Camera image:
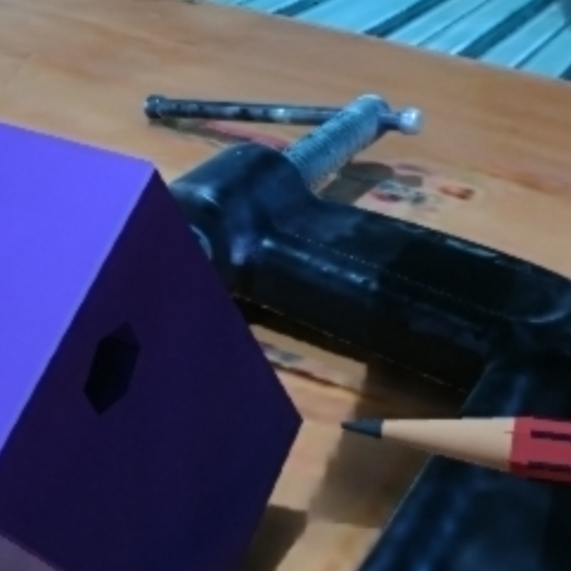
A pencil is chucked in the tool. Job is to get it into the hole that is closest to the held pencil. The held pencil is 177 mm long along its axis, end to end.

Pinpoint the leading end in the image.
(340, 425)
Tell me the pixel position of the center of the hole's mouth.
(113, 368)
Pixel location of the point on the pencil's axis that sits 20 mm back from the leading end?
(512, 445)
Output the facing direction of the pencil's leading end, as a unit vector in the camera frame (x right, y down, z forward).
[-0.99, -0.10, 0.12]
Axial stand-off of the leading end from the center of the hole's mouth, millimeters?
27.9 mm
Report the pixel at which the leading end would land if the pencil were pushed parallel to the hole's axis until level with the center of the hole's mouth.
(130, 359)
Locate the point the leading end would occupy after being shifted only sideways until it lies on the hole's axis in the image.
(328, 435)
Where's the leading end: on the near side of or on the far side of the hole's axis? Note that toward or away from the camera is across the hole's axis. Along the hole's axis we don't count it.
Far side
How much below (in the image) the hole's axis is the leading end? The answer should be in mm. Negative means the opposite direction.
-1.5
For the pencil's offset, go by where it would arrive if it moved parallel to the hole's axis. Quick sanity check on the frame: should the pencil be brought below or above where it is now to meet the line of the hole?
Below
